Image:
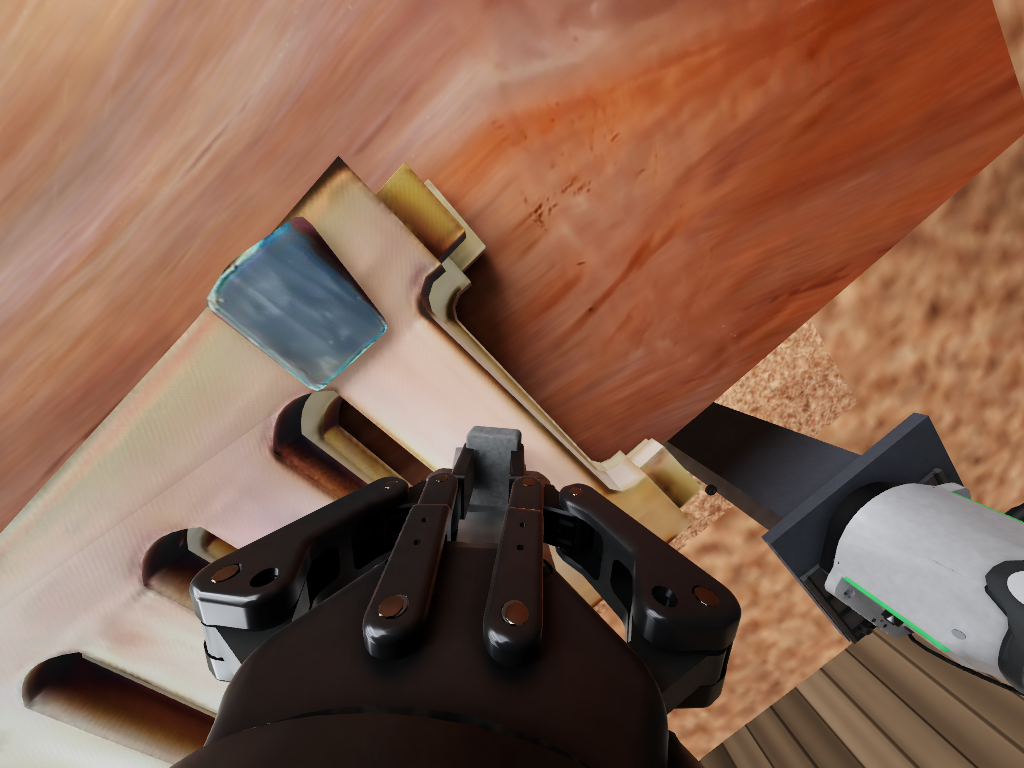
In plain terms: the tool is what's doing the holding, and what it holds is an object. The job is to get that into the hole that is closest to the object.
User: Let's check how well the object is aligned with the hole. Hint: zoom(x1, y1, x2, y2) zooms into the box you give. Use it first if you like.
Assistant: zoom(430, 410, 570, 550)
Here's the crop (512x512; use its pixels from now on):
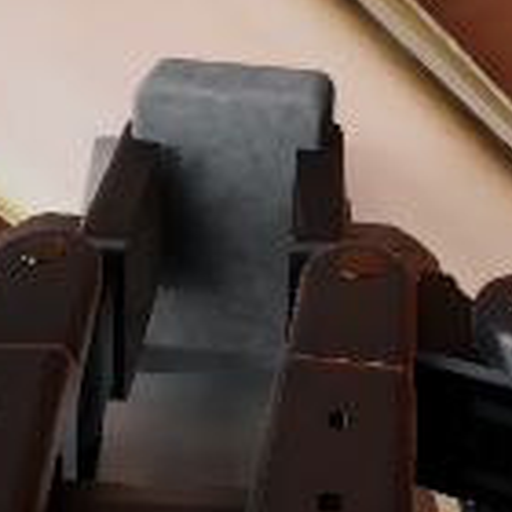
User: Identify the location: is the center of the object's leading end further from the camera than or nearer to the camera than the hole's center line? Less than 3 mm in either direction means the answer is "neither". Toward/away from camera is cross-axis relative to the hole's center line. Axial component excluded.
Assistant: neither
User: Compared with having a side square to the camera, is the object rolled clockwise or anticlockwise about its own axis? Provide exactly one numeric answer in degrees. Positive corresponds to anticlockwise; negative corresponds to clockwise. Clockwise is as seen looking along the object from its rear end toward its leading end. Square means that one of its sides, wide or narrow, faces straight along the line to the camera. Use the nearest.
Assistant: -10
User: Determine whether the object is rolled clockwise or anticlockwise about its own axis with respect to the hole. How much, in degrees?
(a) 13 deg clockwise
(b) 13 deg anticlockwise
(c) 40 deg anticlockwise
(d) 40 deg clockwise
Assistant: a
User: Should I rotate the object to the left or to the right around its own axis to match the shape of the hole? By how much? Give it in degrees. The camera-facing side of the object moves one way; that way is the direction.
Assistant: 13 deg right
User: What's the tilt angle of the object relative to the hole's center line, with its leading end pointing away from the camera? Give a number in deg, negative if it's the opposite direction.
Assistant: 1
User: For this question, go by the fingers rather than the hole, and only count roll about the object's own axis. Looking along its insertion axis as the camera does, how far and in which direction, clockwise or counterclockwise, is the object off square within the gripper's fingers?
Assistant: It's 6° clockwise off square in the fingers.
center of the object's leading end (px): [230, 334]
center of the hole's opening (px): [230, 342]
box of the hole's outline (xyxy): [130, 313, 332, 374]
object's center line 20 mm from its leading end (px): [232, 214]
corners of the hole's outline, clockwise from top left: [135, 319], [321, 313], [332, 366], [130, 374]
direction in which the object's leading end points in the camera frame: [-0.03, 0.97, 0.23]
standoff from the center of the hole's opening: 1.1 mm
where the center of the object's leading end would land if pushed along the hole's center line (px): [230, 340]
